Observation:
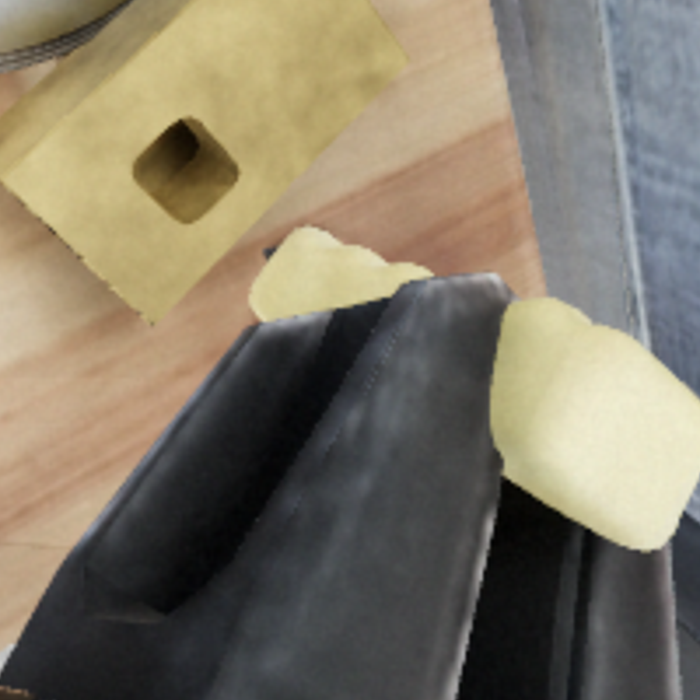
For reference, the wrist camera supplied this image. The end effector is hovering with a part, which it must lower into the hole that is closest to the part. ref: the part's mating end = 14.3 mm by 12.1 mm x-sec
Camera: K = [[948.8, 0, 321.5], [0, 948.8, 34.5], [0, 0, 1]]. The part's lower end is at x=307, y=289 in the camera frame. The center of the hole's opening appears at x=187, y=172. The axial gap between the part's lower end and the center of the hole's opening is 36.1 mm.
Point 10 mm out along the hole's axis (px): x=213, y=192
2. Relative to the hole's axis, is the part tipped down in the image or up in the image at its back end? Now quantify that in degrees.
Up, 13 deg
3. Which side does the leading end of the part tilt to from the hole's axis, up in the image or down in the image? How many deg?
Down, 13 deg
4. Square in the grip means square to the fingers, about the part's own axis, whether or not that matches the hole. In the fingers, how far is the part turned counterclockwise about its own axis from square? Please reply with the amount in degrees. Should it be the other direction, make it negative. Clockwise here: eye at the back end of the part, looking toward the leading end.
+3
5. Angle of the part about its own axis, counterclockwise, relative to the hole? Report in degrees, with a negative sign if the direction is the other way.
+8
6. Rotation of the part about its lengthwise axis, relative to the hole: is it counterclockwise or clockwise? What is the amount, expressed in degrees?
Counterclockwise, 8 deg
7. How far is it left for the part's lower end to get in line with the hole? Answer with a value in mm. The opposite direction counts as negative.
+0.6
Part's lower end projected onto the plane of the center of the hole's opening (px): x=191, y=195
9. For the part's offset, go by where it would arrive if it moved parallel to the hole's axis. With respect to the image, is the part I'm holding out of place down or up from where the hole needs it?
down
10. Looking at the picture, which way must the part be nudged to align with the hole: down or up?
Up
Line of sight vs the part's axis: 27 deg
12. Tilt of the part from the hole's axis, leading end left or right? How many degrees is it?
Right, 4 deg
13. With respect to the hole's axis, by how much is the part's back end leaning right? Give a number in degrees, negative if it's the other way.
-4
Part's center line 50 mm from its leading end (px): x=603, y=425
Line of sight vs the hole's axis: 28 deg
